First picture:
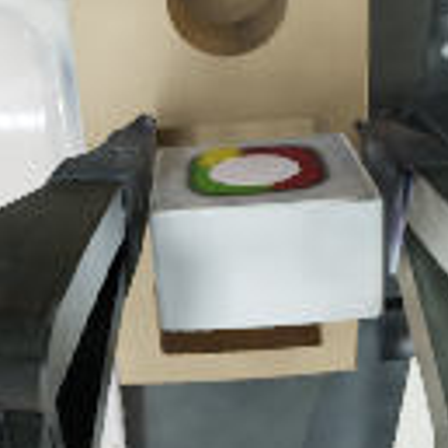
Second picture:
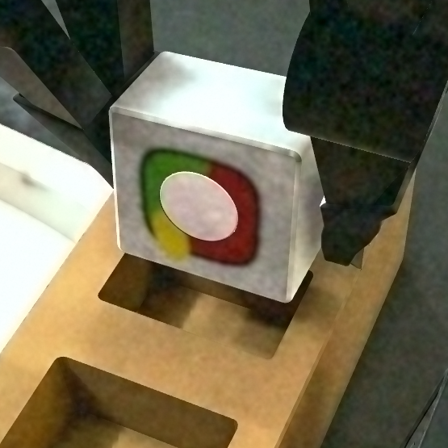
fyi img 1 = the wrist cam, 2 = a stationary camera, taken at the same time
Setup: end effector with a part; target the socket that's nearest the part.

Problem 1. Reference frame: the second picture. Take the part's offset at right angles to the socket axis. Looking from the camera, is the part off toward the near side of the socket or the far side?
Far side

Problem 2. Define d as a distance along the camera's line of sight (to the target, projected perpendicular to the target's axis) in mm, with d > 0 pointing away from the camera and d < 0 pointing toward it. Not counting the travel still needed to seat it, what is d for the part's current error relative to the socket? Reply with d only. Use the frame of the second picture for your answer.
1

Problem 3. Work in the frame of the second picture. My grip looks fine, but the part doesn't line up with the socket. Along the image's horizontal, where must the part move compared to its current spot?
To the left of it.

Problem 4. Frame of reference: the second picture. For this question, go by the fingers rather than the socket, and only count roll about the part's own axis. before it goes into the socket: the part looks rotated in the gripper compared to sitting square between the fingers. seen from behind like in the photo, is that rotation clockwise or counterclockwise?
counterclockwise

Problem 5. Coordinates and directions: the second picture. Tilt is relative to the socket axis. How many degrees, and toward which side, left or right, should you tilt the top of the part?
4 degrees, left

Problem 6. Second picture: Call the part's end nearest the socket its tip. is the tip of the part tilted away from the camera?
no
